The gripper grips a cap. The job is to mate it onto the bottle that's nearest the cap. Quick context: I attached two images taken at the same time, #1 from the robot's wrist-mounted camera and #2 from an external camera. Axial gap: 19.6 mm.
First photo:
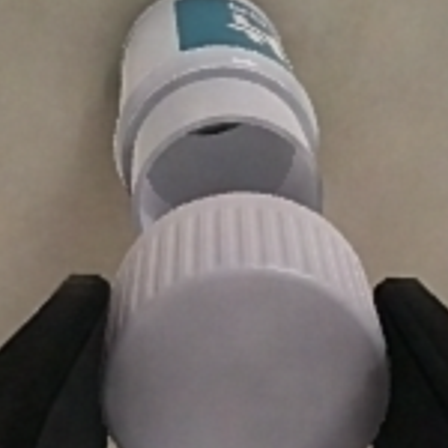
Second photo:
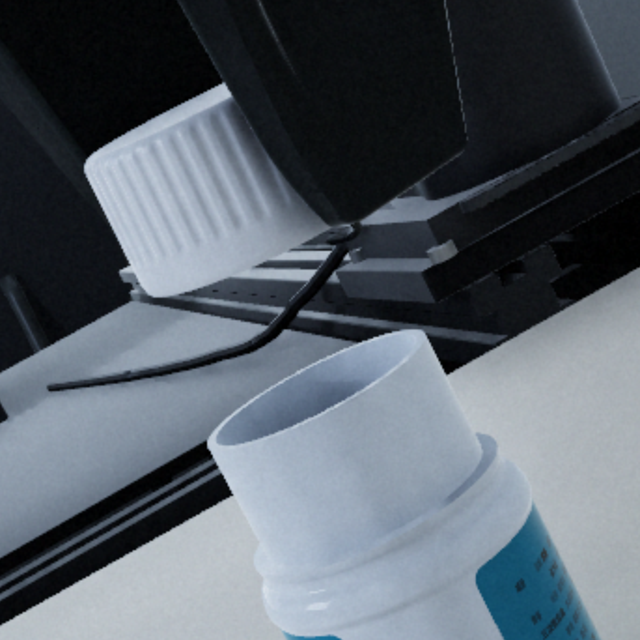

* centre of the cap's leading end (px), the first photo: (239, 306)
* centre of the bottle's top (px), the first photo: (228, 204)
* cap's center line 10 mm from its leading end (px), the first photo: (243, 352)
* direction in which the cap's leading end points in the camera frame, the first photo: [-0.04, -0.28, 0.96]
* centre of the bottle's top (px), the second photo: (315, 388)
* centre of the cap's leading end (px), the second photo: (274, 230)
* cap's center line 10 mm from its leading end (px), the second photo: (239, 157)
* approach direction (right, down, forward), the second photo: [0.46, 0.86, 0.21]
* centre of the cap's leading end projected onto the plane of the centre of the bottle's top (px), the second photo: (344, 368)
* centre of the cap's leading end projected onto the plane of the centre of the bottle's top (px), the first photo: (227, 233)
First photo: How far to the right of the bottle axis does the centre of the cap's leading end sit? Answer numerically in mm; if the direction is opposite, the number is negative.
-1.1
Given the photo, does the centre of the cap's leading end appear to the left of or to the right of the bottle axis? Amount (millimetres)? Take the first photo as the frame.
1.1 mm left
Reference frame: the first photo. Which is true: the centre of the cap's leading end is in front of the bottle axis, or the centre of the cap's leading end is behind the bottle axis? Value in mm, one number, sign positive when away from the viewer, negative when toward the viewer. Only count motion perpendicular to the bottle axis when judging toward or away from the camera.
5.1
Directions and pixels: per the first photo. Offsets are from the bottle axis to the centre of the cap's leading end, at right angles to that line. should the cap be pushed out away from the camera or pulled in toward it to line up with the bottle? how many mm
pulled in toward the camera, 5.1 mm
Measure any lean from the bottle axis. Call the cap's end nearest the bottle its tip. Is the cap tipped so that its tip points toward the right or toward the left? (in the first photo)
Its tip points toward the right.
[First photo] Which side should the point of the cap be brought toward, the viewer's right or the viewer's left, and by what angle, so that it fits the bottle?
The viewer's left, 4°
